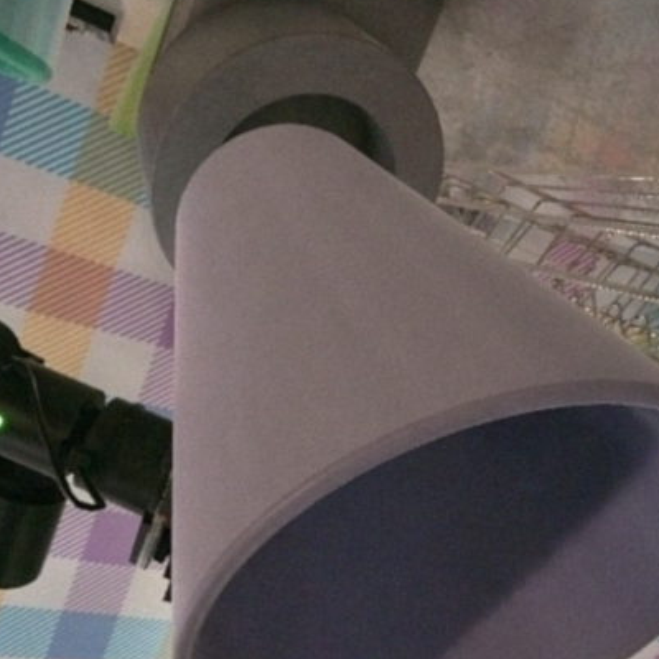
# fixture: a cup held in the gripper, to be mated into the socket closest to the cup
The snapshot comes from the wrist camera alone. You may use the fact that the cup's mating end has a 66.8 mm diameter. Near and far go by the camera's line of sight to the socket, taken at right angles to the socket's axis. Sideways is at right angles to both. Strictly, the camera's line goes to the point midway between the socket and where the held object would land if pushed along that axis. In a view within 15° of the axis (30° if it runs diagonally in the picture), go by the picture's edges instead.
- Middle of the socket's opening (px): (302, 194)
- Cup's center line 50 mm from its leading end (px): (325, 318)
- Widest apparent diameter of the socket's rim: 201 px
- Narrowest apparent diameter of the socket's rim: 174 px
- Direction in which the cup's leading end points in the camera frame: [-0.22, -0.59, 0.78]
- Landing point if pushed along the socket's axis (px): (254, 177)
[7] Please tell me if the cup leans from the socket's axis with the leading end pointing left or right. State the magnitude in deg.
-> 0 degrees
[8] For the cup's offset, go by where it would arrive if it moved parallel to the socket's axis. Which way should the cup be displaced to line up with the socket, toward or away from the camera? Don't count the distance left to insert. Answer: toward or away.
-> away
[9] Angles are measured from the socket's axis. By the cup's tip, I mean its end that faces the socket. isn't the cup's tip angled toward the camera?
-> no
